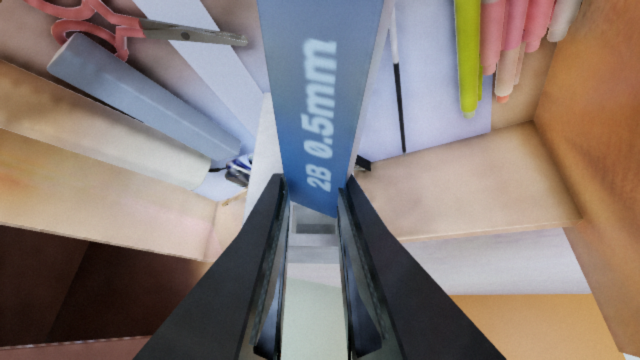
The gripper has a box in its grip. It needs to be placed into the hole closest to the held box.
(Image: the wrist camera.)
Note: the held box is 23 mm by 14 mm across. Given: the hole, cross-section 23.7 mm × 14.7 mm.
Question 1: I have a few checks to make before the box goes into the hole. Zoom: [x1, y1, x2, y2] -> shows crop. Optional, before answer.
[160, 0, 450, 290]
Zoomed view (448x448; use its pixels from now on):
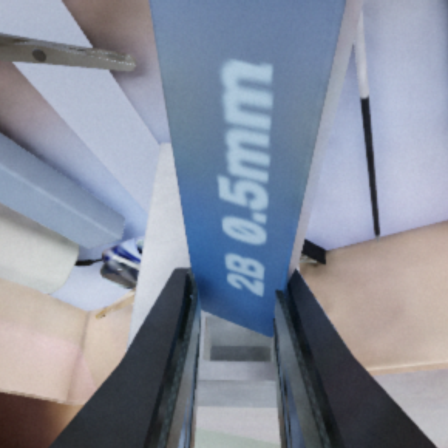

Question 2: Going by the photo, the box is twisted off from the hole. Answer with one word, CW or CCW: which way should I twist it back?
CCW

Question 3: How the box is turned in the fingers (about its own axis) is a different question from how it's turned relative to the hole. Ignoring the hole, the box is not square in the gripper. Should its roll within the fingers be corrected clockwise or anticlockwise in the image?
Anticlockwise

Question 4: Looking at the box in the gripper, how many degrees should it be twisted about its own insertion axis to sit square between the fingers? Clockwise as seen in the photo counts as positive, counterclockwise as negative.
-24°

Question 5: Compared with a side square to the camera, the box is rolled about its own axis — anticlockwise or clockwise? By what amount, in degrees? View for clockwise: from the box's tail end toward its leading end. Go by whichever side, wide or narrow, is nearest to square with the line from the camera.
Clockwise, 21°

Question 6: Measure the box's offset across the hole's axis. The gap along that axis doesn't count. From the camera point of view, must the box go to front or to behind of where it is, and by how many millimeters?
To front, 5 mm

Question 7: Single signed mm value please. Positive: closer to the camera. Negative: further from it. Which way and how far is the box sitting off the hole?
-5

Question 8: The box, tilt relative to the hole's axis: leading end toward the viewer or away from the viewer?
Toward

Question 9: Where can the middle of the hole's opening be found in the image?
x=242, y=338

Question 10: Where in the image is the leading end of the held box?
x=243, y=304

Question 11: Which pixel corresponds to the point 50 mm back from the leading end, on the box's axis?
x=251, y=161

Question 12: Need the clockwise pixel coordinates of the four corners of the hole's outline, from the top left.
x=205, y=315, x=279, y=317, x=280, y=362, x=202, y=360

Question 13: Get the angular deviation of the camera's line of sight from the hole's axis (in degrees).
19°

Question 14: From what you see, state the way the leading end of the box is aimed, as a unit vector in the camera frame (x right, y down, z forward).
[-0.03, 0.55, 0.83]

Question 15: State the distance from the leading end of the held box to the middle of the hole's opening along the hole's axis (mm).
15 mm

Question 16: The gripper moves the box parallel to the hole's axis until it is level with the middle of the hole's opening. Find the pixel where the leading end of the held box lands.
x=242, y=322
